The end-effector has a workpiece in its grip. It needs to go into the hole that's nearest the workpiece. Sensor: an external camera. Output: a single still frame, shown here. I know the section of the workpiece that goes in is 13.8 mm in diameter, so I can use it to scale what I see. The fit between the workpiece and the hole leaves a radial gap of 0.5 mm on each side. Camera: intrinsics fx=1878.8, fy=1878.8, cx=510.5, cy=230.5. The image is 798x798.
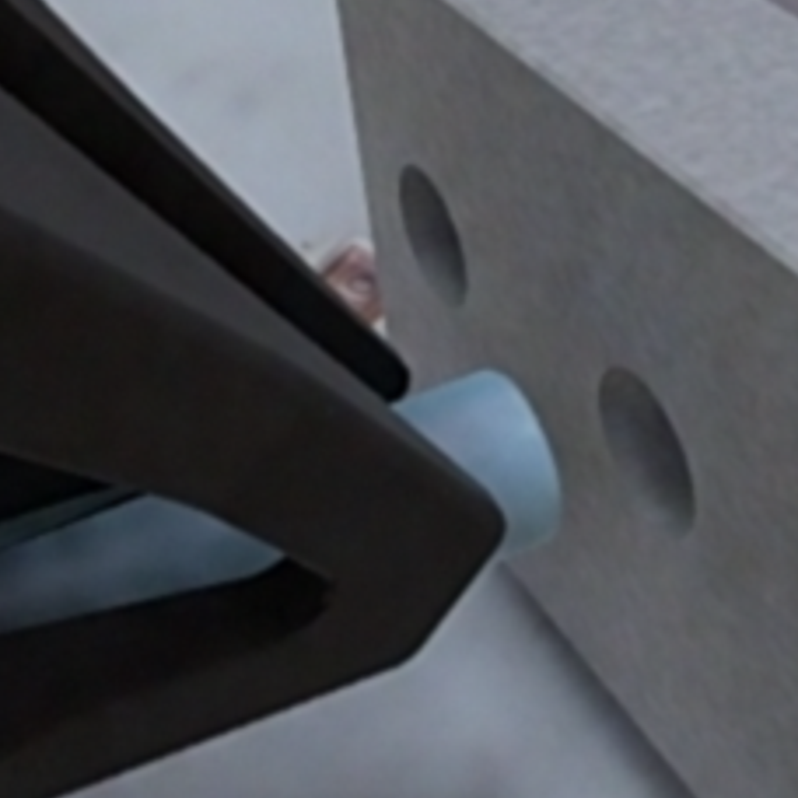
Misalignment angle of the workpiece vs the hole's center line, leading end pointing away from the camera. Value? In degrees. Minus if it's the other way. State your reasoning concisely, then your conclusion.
Leading end at (521, 452)
20 mm back along its center line: (277, 548)
If it were straight, that would be at (279, 551)
The difference has a component of 0.8 px away from the camera
At about 2.65 px/mm, that's 0.8 / 2.65 = 0.3 mm
Its back end leans asin(0.3 / 20) = 1° that way, so its leading end points toward the camera
Answer: -1
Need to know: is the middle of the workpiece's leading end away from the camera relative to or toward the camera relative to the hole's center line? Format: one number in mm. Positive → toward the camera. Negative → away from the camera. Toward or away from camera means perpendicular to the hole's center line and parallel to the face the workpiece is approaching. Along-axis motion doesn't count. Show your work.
Leading end at (521, 452), hole at (645, 452)
Gap along the axis ≈ 11.3 mm
Pushed straight in, it lands at (648, 401)
Its miss has a component of 23.0 px toward the camera
Scale that way ≈ 4.82 px/mm
Offset = 23.0 / 4.82 = 4.8 mm
Answer: 4.8
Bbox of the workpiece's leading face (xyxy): [481, 367, 564, 537]
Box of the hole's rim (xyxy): [598, 366, 694, 539]
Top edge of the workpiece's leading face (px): (488, 368)
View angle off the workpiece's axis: 72°
